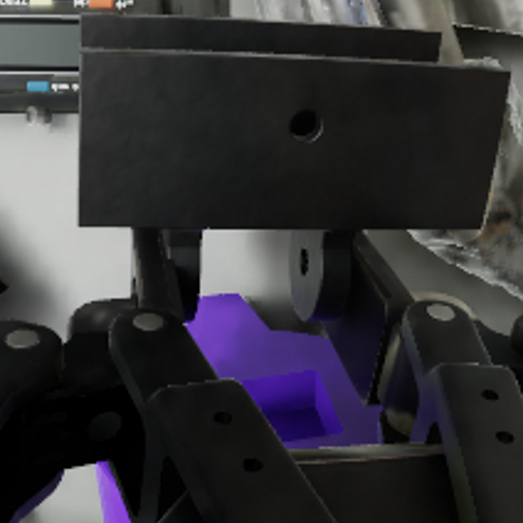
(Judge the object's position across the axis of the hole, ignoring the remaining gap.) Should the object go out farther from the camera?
Yes

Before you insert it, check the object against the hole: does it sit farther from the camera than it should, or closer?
Closer

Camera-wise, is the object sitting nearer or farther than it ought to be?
nearer

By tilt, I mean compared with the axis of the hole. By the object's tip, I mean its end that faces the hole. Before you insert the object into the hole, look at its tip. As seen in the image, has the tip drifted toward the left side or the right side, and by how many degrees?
The left side, 9 degrees

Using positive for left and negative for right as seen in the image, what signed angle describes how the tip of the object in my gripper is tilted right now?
9°

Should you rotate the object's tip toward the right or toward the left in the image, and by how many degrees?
Toward the right, 9°
